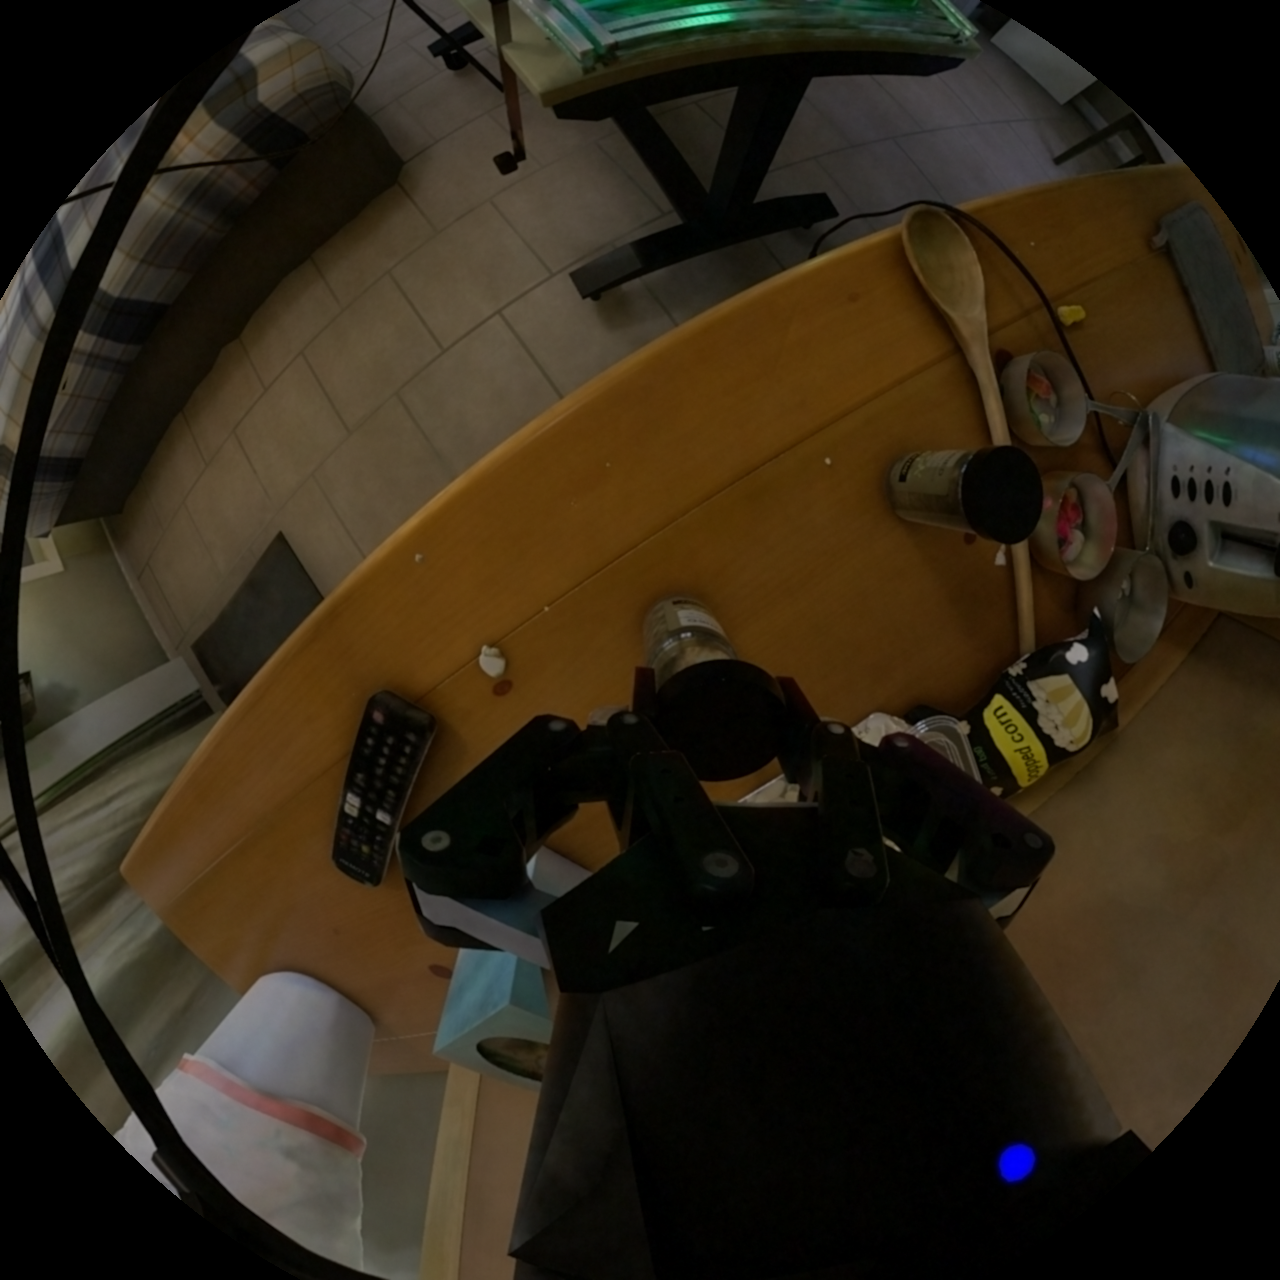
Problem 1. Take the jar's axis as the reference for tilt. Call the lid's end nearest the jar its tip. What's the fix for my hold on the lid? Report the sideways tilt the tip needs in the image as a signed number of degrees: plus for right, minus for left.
-7°

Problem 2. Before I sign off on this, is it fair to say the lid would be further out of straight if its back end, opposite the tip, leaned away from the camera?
Yes

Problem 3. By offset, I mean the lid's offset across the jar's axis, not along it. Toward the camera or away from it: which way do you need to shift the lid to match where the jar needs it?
Away

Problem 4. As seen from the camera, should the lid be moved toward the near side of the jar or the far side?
far

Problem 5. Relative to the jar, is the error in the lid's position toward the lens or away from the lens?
Toward the lens

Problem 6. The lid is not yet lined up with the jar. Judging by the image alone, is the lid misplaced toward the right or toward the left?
Toward the right

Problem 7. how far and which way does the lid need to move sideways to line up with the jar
4.5 mm left
